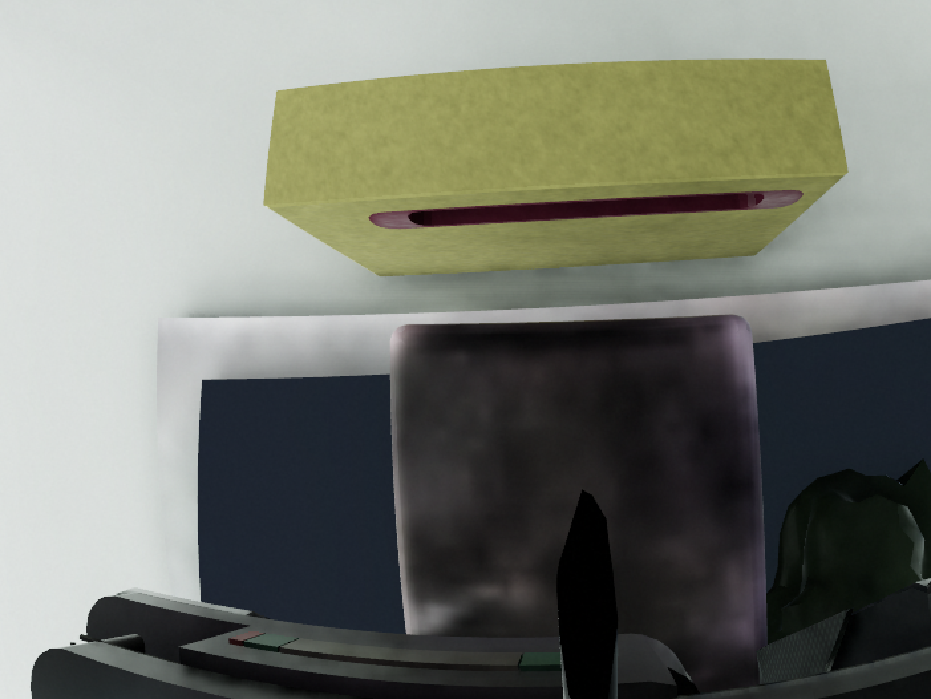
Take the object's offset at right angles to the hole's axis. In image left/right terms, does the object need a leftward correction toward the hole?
No

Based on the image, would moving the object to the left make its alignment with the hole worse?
Yes

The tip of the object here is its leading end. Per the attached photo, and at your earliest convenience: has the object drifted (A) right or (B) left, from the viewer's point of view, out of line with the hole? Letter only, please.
B
